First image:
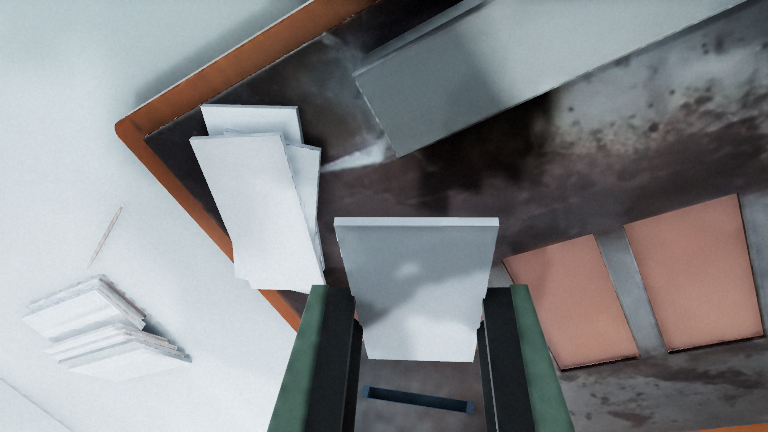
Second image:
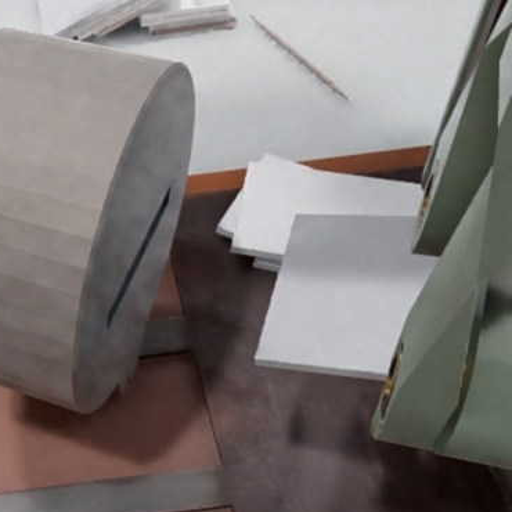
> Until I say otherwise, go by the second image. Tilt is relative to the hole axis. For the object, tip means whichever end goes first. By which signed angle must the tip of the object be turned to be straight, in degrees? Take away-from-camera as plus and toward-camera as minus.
-10°

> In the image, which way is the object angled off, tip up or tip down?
Tip down

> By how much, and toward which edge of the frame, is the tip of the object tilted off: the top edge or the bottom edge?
11° toward the bottom edge

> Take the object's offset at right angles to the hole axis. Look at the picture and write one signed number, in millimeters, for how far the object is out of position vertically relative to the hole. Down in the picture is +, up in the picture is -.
-1.1 mm

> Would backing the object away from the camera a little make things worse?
No

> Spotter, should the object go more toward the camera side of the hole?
No
